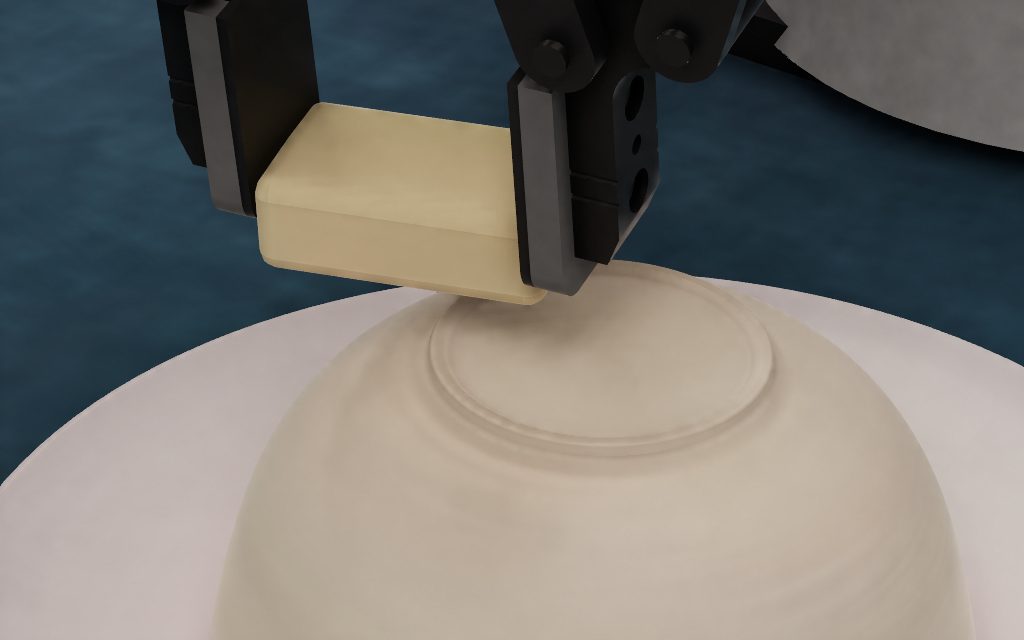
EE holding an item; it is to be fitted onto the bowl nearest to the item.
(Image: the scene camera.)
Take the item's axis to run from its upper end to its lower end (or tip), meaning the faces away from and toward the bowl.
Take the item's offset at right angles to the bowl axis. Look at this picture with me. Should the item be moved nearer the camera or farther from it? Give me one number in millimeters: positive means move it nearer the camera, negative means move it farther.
+14.6 mm

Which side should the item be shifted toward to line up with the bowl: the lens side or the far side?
the lens side

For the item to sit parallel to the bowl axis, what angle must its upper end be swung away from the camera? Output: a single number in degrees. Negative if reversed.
4

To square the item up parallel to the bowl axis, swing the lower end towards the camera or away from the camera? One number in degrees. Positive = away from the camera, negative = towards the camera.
-4

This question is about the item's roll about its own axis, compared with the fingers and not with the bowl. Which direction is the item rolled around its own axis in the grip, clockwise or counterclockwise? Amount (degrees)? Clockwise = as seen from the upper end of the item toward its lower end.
counterclockwise, 9°

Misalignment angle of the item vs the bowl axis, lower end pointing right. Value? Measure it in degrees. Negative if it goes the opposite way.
2

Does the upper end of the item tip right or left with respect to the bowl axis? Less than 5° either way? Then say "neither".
neither

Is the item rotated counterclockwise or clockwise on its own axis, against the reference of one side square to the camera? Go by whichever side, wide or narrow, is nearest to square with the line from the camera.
clockwise

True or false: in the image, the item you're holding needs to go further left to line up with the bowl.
False

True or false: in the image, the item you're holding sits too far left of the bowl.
True
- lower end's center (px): (425, 245)
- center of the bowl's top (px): (599, 353)
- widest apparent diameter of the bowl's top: 347 px
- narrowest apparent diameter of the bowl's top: 189 px
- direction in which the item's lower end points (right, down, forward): [0.03, 0.81, 0.59]
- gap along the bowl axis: 8.6 mm
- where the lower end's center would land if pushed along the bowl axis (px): (425, 296)
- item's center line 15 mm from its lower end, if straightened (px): (425, 156)
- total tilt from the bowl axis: 4°
